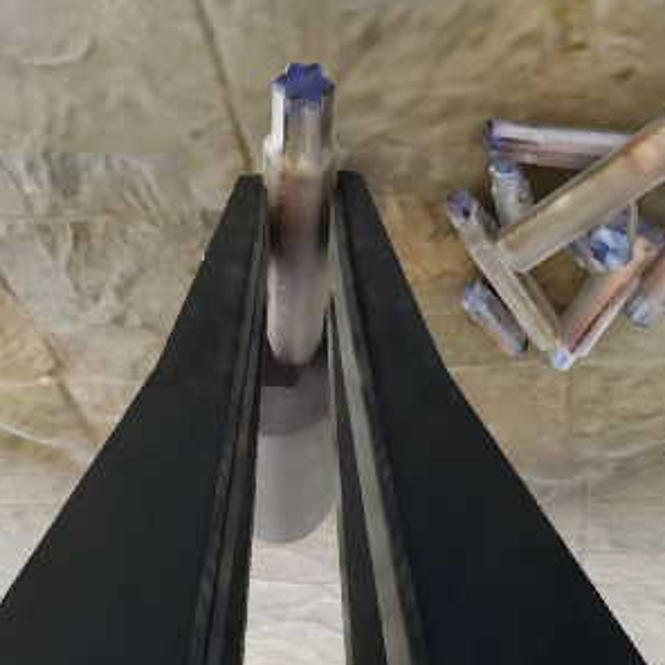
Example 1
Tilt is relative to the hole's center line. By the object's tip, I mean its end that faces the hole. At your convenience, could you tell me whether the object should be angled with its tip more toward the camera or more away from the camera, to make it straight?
Toward
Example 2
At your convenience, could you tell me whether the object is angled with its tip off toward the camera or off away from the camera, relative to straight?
Away
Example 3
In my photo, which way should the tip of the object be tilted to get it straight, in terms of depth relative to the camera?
Toward the camera
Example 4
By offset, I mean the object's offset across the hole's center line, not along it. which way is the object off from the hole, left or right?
right
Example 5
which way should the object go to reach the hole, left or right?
left
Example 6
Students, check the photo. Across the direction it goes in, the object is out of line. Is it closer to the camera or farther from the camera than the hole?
Farther
